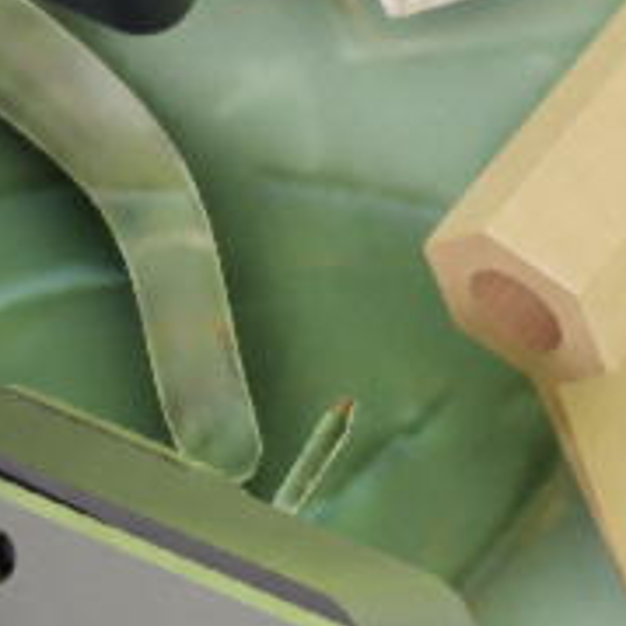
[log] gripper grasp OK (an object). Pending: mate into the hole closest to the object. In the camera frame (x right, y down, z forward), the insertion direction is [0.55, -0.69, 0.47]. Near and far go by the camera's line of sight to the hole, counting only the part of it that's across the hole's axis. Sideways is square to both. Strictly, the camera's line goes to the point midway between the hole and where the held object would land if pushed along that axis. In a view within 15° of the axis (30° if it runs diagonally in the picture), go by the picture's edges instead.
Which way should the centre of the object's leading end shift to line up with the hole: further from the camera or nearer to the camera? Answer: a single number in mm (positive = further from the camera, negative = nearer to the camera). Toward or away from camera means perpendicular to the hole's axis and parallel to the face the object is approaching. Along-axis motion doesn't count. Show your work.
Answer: Leading end at (351, 401), hole at (515, 311)
Gap along the axis ≈ 16.0 mm
Pushed straight in, it lands at (464, 265)
Its miss has a component of 2.3 px nearer to the camera
Scale that way ≈ 5.83 px/mm
Offset = 2.3 / 5.83 = 0.4 mm
Final answer: 0.4
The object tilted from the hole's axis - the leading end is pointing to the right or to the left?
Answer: Left
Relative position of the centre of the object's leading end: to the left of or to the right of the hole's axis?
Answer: Left
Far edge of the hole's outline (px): (498, 331)
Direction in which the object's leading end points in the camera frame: [0.46, -0.77, 0.44]
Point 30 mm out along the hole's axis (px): (301, 569)
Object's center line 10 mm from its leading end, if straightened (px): (278, 488)
